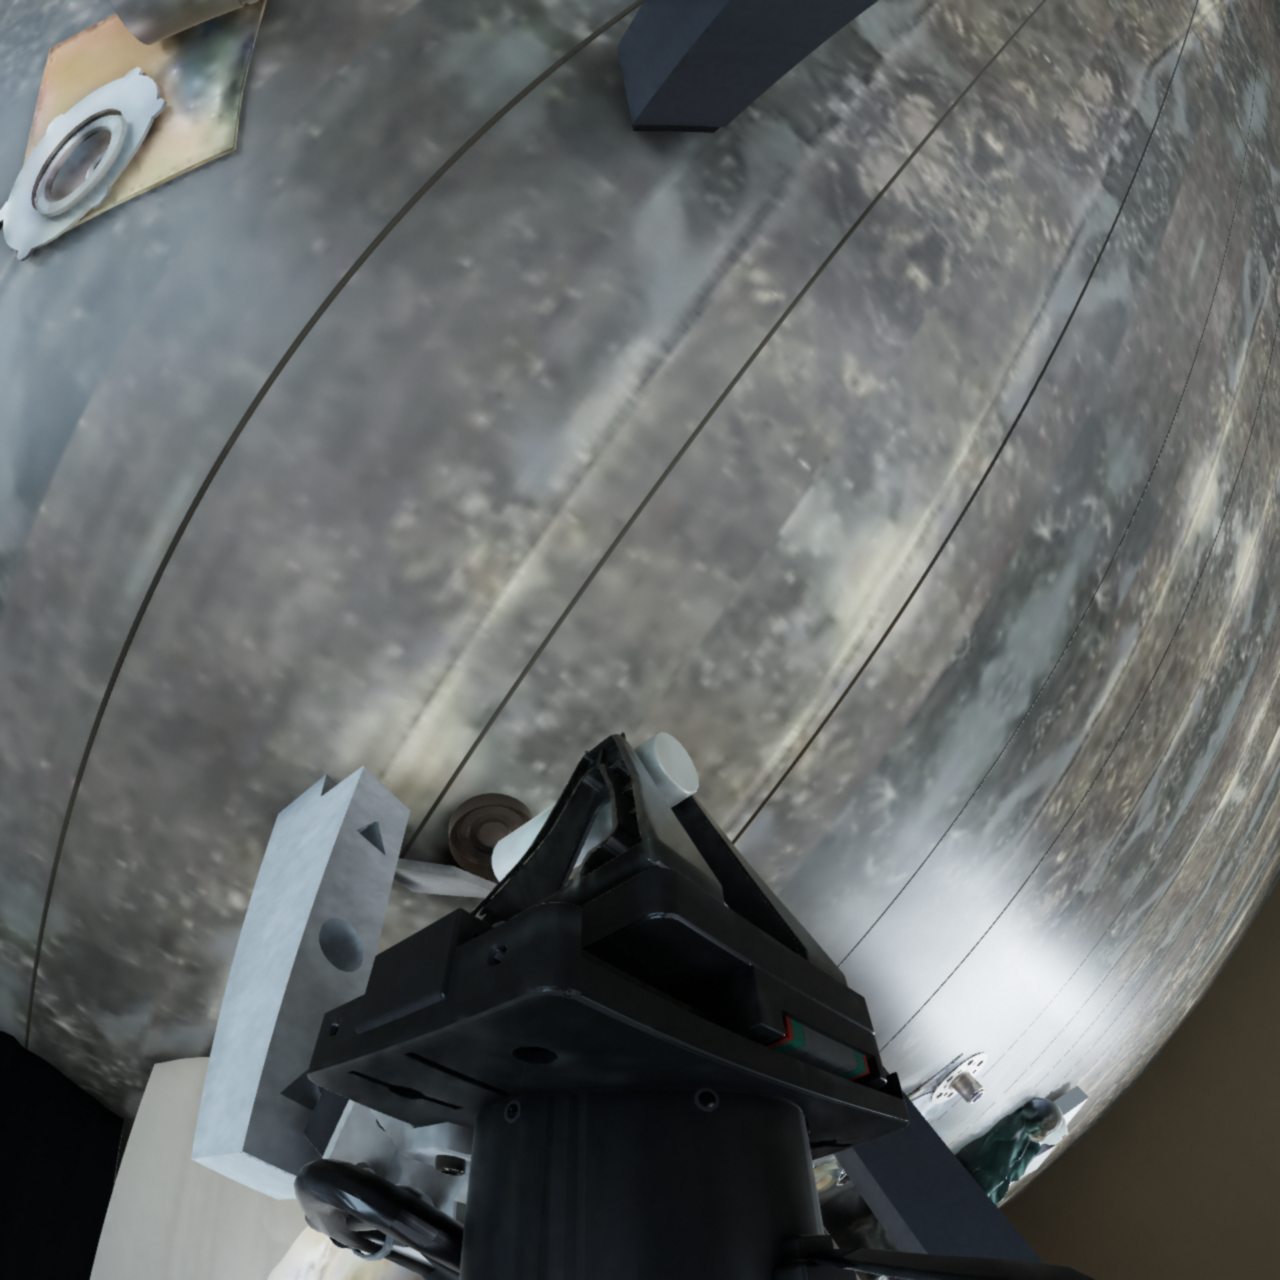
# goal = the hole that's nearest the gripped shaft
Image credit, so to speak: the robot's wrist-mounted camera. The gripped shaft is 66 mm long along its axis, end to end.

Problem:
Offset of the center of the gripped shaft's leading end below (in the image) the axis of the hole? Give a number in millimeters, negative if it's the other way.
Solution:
5.0

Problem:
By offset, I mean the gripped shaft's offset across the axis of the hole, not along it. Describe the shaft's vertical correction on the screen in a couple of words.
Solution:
Move it up

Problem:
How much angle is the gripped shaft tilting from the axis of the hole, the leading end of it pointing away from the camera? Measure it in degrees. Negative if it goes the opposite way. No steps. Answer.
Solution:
12

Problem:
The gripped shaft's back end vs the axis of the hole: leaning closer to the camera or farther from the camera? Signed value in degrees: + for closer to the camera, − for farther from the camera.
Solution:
12

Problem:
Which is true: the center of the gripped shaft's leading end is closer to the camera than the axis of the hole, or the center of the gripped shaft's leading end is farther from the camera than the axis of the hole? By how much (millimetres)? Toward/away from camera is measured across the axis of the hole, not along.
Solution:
farther, 3.3 mm

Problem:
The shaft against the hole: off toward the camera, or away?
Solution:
away

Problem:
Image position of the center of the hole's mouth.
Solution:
[341, 944]

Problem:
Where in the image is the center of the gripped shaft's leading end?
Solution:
[514, 866]

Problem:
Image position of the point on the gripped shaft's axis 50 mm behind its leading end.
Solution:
[635, 794]

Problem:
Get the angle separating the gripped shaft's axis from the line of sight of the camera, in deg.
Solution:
50°

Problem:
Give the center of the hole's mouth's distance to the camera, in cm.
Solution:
24.9 cm

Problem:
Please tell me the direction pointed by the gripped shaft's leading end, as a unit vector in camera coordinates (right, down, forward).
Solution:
[-0.75, 0.57, 0.33]

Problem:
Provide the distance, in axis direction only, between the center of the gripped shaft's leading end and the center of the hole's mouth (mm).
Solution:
78.9 mm

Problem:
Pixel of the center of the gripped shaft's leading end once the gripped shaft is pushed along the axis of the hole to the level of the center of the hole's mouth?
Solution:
[354, 953]
